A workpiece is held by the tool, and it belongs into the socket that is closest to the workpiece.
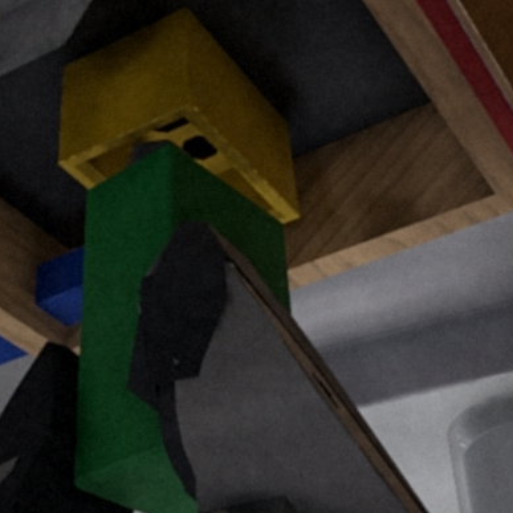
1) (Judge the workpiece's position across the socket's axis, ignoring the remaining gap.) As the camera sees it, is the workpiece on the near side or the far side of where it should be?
the near side
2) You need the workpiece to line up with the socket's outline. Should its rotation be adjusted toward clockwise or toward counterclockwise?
It should be adjusted toward clockwise.
